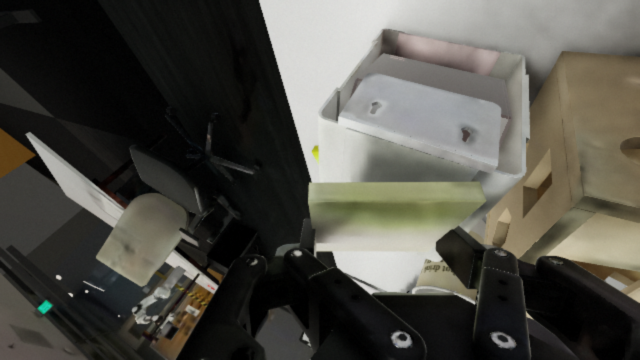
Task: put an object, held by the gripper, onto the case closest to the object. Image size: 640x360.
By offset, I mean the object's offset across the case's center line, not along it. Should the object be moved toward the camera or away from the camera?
away from the camera
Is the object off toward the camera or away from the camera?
toward the camera
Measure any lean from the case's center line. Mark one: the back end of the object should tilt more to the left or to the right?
left
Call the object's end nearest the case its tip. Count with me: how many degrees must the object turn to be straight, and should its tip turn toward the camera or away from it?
7 degrees, away from the camera.
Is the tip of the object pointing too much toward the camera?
Yes
